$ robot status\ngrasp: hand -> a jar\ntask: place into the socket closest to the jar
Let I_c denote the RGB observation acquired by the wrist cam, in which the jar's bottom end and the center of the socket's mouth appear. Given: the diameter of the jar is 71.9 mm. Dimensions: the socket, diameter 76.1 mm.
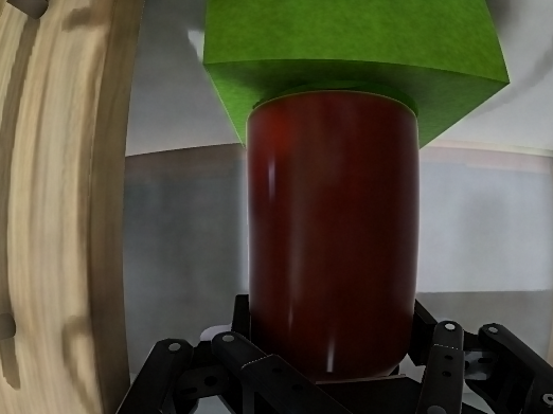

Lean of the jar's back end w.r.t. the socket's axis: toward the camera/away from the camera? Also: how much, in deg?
away, 7°
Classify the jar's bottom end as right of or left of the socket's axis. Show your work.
Leading end at [331, 114], socket at [339, 116]
Gap along the axis ≈ 5.6 mm
Pushed straight in, it lands at [330, 102]
Its miss has a component of 7.4 px left
Scale that way ≈ 2.2 px/mm
Offset = 7.4 / 2.2 = 3.4 mm
=> left
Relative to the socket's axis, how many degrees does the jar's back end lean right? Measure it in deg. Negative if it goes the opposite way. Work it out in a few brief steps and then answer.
Leading end at [331, 114]
50 mm back along its center line: [333, 231]
If it were straight, that would be at [335, 231]
The difference has a component of 2.2 px left
At about 2.41 px/mm, that's 2.2 / 2.41 = 0.9 mm
Its back end leans asin(0.9 / 50) = 1° that way, so its leading end points right
=> -1
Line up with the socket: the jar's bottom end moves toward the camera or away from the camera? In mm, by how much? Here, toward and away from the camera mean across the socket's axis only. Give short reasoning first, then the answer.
Leading end at [331, 114], socket at [339, 116]
Gap along the axis ≈ 5.6 mm
Pushed straight in, it lands at [330, 102]
Its miss has a component of 14.6 px toward the camera
Scale that way ≈ 0.83 px/mm
Offset = 14.6 / 0.83 = 17.6 mm
=> away, 17.6 mm
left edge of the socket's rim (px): [260, 121]
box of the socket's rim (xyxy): [258, 80, 418, 140]
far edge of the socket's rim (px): [339, 140]
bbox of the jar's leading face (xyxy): [250, 87, 412, 131]
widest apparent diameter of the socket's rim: 160 px
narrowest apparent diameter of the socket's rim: 60 px
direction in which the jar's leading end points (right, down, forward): [-0.01, -0.99, -0.15]
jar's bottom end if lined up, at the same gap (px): [339, 127]
